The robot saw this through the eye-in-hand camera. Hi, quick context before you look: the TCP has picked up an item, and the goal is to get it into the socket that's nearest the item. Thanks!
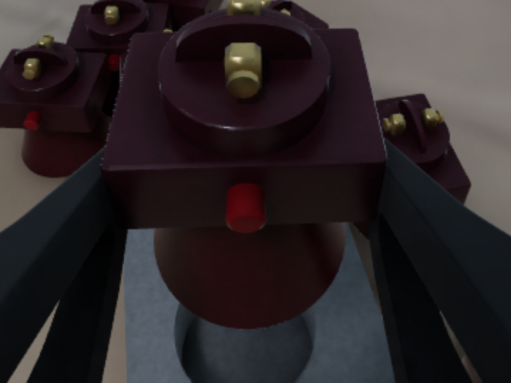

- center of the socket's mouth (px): [245, 321]
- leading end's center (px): [250, 227]
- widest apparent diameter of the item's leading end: 192 px
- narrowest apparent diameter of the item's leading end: 181 px
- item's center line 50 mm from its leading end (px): [244, 77]
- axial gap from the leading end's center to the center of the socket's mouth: 73.4 mm
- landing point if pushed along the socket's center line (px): [256, 354]

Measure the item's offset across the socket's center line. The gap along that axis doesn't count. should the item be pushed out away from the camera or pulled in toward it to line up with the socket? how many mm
pushed out away from the camera, 9.7 mm

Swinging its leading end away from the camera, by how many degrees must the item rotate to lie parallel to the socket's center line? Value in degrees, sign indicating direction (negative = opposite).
1
